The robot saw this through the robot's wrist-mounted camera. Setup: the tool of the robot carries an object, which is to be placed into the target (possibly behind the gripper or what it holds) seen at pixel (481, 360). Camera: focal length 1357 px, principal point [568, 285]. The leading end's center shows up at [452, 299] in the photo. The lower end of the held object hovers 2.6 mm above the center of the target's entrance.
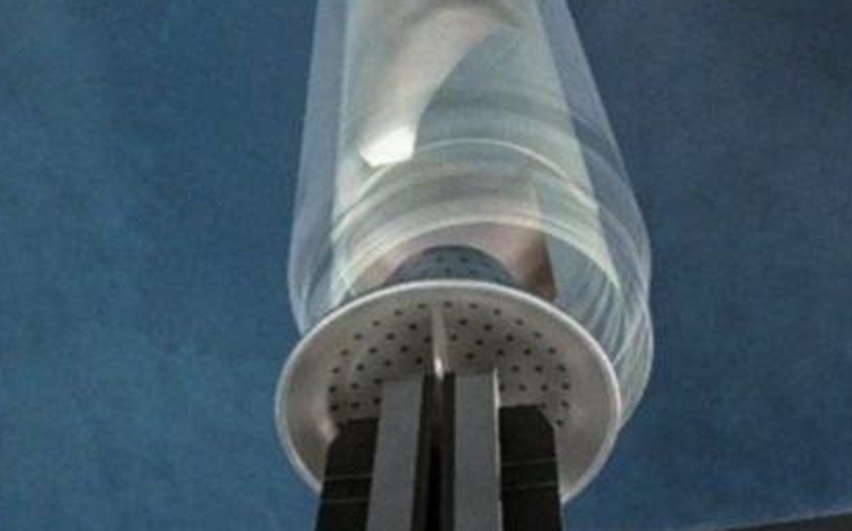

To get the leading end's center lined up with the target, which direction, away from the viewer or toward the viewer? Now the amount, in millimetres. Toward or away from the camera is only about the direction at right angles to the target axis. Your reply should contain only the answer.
13.3 mm away
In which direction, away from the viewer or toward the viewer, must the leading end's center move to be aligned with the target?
Away
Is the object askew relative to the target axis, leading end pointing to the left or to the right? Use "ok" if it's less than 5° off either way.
ok
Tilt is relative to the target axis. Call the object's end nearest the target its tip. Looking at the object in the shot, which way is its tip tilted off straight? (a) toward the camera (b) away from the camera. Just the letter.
a
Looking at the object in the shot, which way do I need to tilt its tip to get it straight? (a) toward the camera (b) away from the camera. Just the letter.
b
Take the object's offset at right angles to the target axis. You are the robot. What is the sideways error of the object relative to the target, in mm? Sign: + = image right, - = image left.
-3.6 mm
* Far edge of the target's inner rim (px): [493, 482]
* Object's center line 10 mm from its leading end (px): [451, 340]
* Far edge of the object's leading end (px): [458, 353]
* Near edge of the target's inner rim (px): [468, 223]
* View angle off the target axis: 33.7°
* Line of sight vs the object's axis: 36.6°
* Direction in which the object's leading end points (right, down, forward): [-0.06, -0.59, 0.81]
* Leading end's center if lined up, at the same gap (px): [482, 369]
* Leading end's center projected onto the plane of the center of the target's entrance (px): [451, 290]
